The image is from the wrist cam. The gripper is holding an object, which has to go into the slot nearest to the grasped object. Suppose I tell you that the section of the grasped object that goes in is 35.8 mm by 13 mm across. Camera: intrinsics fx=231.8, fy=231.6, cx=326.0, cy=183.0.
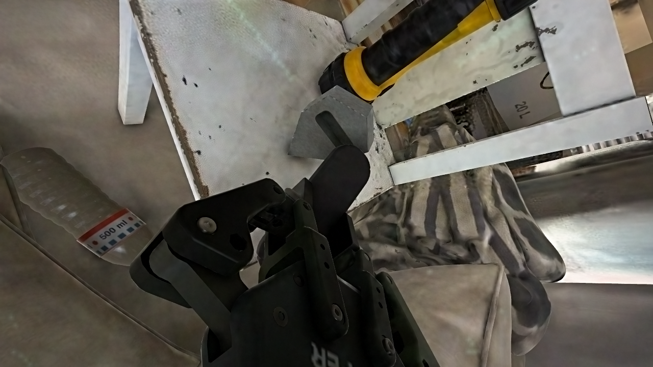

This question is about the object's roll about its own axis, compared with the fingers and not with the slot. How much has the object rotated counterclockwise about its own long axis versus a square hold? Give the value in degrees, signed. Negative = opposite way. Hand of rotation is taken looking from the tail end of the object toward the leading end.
-3

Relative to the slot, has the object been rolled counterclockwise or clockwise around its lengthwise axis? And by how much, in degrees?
counterclockwise, 3°

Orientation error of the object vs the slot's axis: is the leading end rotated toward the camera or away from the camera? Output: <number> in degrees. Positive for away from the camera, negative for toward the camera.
-21

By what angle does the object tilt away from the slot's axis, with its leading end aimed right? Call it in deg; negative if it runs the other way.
+8
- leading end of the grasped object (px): (360, 152)
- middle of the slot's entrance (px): (334, 132)
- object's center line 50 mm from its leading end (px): (323, 200)
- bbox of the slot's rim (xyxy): [312, 108, 355, 153]
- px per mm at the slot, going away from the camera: 0.9
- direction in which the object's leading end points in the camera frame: [0.59, -0.76, 0.27]
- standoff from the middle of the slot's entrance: 6.2 mm
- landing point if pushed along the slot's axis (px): (362, 148)
